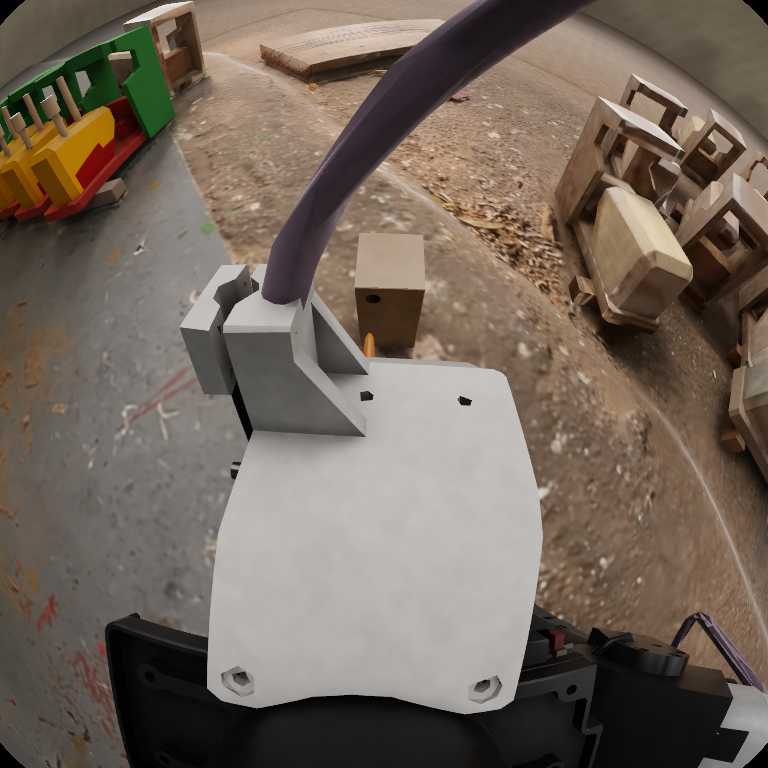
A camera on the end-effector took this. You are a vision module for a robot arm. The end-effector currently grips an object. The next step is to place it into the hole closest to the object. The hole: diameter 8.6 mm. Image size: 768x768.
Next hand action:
Swing the object's back end 7.1 degrees away from the camera, pivoting on its leading end. Shift the object 0.2 cm towards the camera. Then guide it straight in.
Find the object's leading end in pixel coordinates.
(369, 334)
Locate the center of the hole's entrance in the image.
(373, 299)
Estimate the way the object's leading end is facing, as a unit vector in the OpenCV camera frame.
[0.01, -0.89, 0.46]
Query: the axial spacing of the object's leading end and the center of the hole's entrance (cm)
2.1
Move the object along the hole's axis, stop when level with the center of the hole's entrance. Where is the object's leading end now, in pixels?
(371, 301)
